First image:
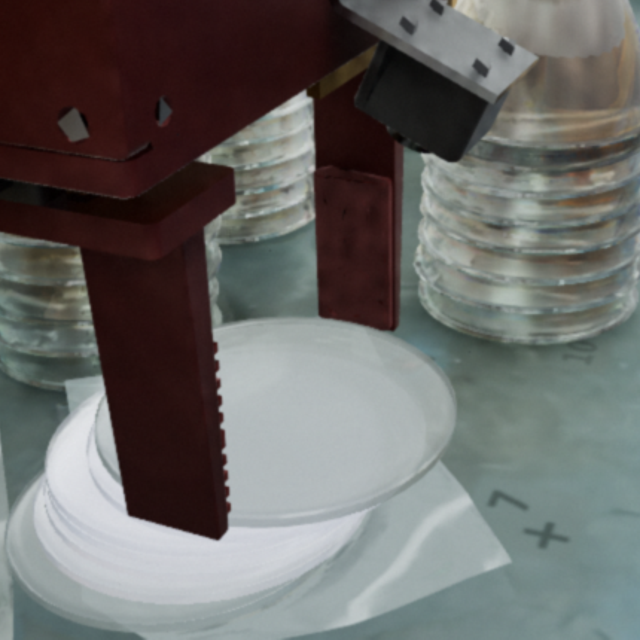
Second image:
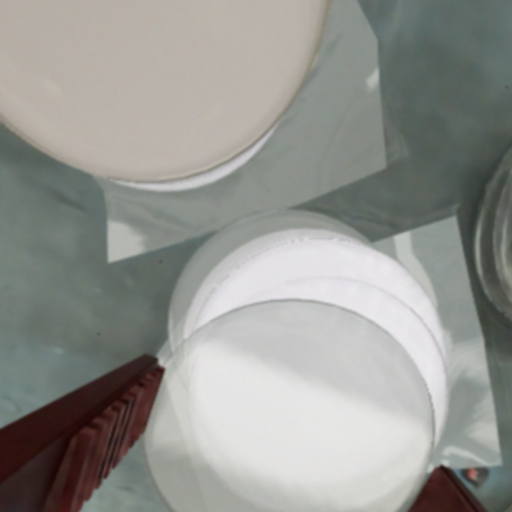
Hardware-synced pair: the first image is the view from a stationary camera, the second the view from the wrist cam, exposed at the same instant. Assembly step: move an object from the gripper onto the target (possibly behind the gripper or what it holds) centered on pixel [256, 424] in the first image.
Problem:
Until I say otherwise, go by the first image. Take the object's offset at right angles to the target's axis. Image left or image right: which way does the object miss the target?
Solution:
Image right
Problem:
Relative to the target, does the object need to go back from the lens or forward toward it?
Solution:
Back from the lens, 10.9 mm.
